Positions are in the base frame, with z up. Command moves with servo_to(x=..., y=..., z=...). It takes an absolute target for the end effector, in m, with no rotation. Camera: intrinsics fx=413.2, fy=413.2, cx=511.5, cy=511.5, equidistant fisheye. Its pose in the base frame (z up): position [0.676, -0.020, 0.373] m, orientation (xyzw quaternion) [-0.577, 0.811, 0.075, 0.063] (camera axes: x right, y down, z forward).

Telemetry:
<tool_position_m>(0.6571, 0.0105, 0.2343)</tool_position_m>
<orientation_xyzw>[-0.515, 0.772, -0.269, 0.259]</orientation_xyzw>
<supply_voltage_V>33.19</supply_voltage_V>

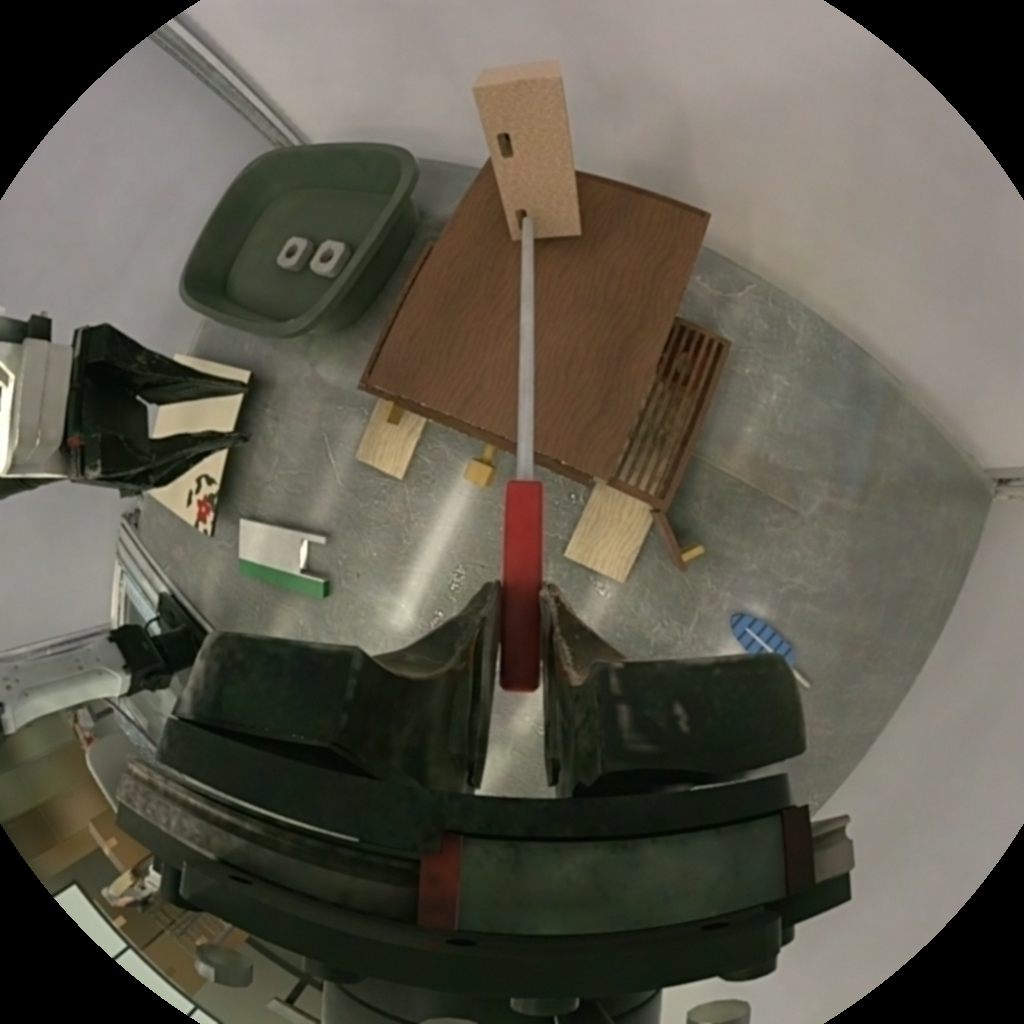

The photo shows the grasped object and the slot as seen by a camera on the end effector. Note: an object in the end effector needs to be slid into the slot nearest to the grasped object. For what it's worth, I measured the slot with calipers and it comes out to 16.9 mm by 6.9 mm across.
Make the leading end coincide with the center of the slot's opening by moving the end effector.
servo_to(x=0.6686, y=0.0109, z=0.2286)
